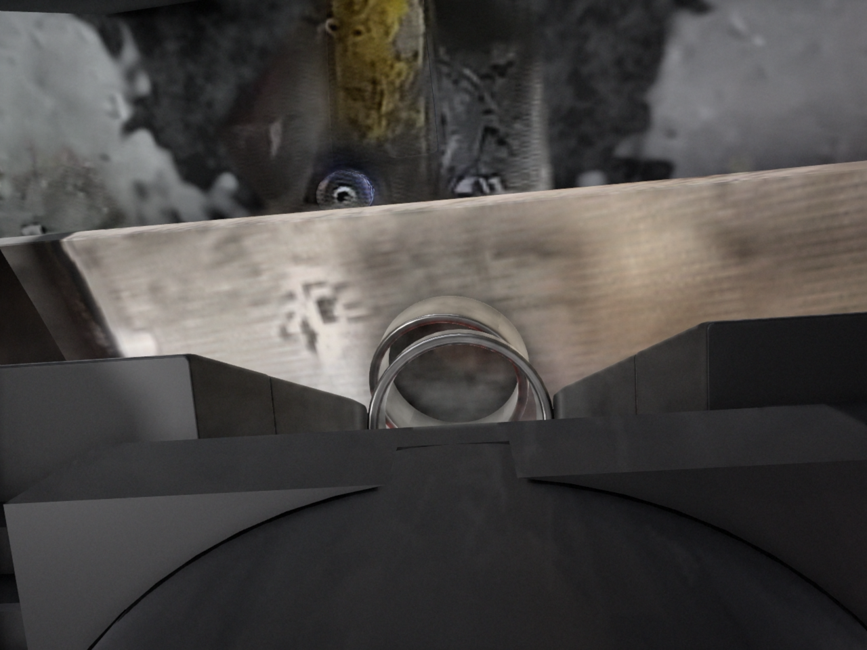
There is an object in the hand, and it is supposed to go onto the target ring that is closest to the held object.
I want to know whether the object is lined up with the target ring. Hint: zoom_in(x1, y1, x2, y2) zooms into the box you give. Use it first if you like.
zoom_in(270, 170, 650, 550)
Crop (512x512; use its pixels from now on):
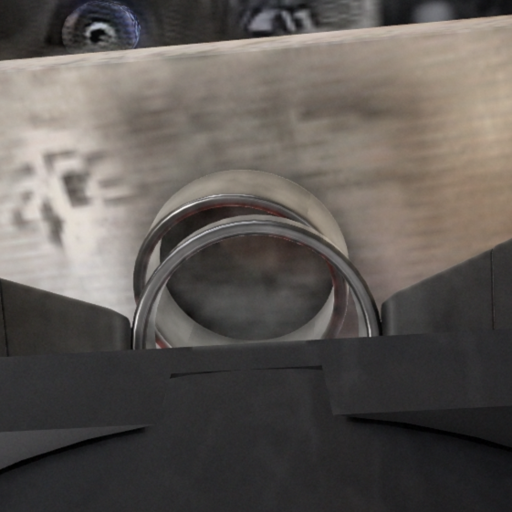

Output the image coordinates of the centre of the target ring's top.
[237, 294]

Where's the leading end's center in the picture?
[256, 330]

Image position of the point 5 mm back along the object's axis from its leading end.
[256, 336]

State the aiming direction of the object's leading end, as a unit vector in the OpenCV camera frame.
[0.04, -0.06, 1.00]

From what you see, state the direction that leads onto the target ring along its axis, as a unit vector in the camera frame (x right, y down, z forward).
[0.15, -0.39, 0.91]

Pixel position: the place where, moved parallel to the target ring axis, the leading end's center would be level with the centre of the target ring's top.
[263, 297]

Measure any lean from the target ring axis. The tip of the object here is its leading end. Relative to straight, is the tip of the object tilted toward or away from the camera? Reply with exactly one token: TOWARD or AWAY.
AWAY

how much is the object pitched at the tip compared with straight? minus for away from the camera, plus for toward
-21°

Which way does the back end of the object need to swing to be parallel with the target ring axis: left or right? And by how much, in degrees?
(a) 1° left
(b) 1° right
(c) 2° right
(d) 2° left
d

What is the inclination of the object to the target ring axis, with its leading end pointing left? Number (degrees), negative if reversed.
2
